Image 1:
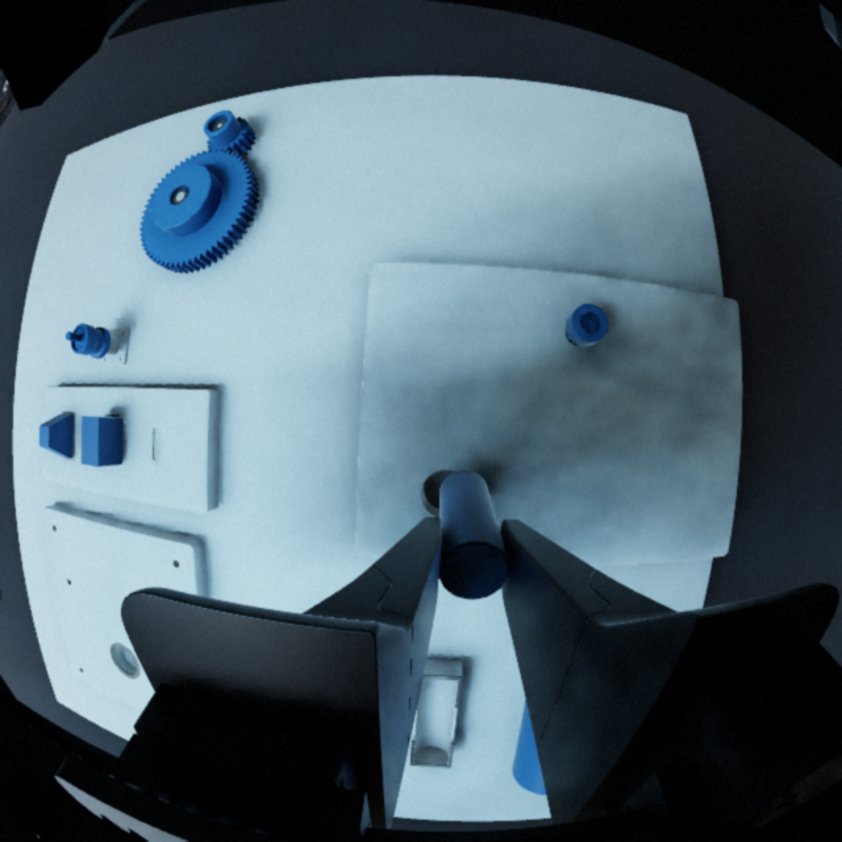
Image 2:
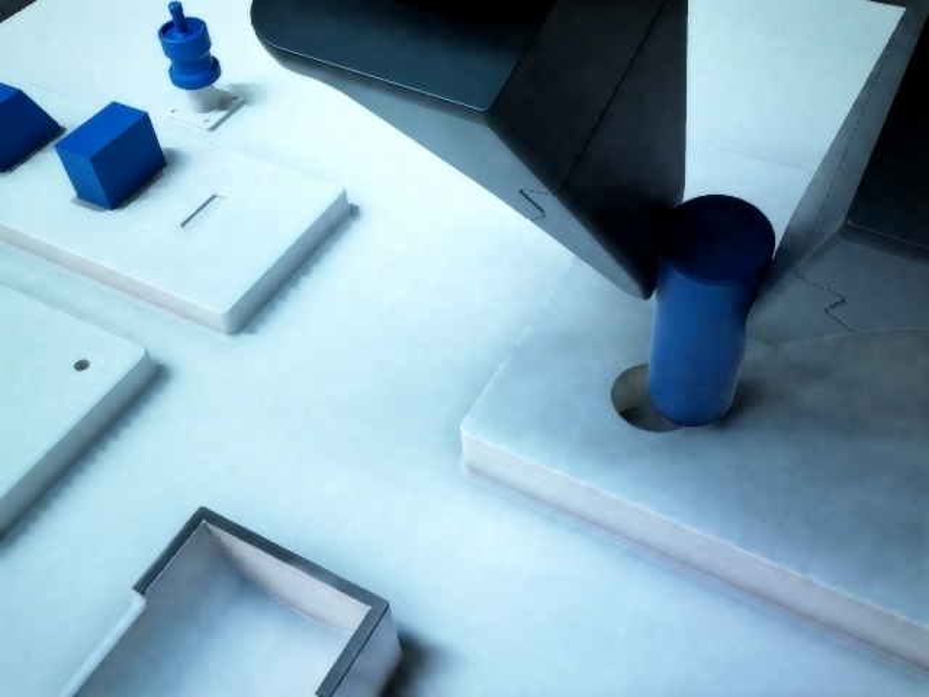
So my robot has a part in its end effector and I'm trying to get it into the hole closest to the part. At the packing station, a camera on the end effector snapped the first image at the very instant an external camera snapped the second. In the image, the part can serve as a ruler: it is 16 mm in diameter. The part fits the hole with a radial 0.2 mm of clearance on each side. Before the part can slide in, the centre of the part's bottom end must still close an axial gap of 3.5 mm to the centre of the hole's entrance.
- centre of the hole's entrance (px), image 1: (445, 494)
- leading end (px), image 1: (463, 492)
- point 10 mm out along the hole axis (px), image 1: (445, 499)
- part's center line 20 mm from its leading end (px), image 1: (467, 518)
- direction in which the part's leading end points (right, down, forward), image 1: [0.04, -0.22, 0.98]
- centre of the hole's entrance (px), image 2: (655, 396)
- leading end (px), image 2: (690, 389)
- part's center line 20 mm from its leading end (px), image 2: (699, 337)
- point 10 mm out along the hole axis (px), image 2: (661, 362)
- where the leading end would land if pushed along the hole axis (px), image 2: (687, 400)
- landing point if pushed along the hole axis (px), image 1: (463, 490)
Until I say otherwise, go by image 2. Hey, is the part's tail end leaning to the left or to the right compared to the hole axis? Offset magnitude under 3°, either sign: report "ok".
ok
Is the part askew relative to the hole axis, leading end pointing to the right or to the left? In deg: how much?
1.0° right
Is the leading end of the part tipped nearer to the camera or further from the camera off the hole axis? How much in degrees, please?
12.8° further
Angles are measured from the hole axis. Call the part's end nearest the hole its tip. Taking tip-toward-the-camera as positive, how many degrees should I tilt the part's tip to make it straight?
12.8 degrees
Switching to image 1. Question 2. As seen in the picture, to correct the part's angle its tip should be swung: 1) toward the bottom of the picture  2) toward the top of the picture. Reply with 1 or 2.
1
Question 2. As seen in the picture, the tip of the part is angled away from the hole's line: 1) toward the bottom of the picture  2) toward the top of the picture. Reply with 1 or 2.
2
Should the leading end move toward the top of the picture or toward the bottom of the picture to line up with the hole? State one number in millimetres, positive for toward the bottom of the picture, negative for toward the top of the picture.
1.4
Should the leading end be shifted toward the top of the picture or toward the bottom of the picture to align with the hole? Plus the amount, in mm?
1.4 mm down
